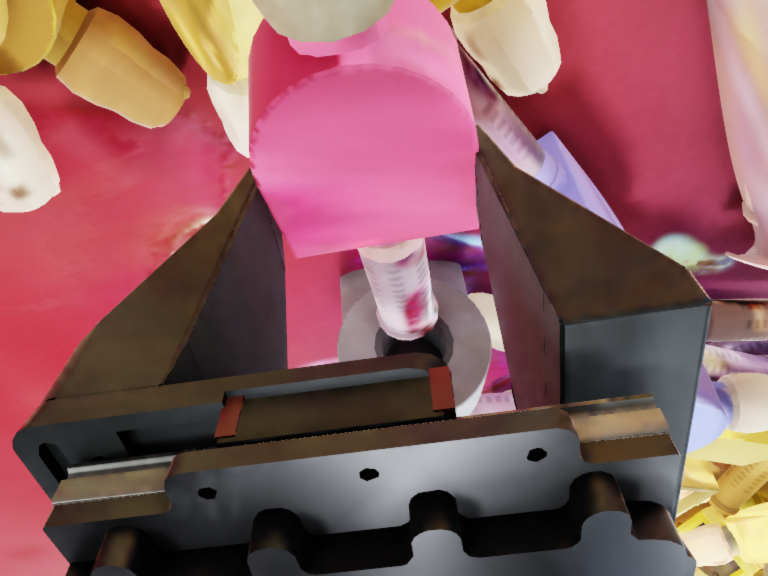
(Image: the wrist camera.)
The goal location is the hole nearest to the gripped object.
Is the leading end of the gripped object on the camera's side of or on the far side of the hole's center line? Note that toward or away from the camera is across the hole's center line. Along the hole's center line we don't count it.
far side
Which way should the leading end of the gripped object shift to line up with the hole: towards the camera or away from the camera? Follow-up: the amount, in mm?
towards, 11.7 mm
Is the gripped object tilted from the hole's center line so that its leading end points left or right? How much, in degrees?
right, 5°
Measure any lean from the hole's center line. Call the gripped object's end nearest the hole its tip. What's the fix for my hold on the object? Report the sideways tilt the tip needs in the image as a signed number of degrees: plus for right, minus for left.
-5°
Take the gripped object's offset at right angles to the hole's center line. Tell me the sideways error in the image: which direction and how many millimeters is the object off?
Left, 2.1 mm
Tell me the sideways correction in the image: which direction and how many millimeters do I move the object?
Right, 2.1 mm
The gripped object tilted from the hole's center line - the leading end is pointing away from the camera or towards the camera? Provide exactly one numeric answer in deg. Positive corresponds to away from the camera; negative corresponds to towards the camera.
1
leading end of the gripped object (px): (407, 313)
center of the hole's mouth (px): (414, 344)
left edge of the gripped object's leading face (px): (377, 314)
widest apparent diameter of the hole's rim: 66 px
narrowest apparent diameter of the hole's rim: 60 px
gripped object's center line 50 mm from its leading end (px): (391, 246)
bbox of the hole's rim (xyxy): [381, 314, 446, 374]
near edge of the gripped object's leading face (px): (408, 341)
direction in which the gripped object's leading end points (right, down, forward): [0.13, 0.44, 0.89]
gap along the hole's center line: 2.1 mm
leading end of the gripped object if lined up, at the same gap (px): (413, 341)
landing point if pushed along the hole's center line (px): (407, 315)
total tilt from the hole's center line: 5°
